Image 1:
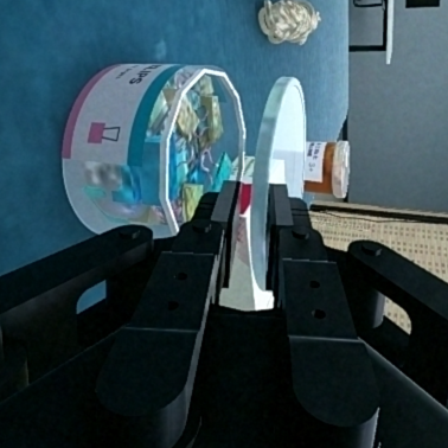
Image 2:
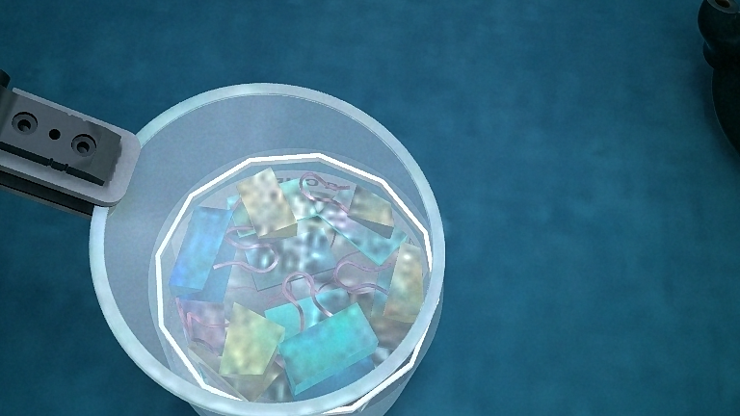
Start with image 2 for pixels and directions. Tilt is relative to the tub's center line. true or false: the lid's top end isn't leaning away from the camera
true
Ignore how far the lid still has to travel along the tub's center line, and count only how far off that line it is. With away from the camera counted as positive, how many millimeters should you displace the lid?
4.5 mm
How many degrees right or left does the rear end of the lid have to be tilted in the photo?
4° left.
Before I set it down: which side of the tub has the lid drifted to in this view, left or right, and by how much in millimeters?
Left, 8.6 millimeters
